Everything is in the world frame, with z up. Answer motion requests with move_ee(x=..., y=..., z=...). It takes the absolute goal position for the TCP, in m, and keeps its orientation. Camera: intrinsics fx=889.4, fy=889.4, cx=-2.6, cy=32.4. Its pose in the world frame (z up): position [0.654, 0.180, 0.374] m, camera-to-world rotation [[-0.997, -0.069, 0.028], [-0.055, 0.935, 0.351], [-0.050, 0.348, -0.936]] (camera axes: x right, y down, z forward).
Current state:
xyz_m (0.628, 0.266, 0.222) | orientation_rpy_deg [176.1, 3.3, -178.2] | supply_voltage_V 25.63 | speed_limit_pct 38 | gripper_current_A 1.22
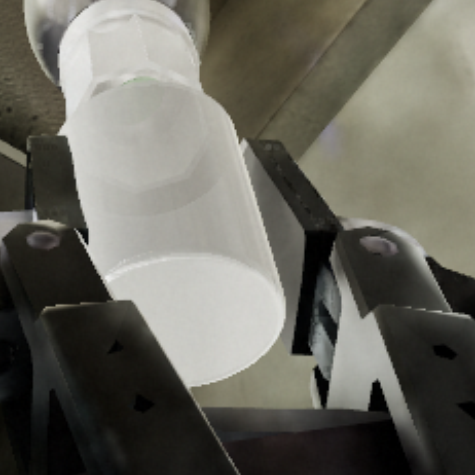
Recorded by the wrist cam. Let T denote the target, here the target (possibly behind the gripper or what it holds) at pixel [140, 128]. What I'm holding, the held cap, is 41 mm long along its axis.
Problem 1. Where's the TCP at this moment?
(0.628, 0.266, 0.222)
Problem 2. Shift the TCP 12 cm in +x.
move_ee(x=0.748, y=0.266, z=0.222)
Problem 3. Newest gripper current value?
1.22 A
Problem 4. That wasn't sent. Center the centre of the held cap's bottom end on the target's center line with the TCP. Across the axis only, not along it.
move_ee(x=0.628, y=0.264, z=0.222)
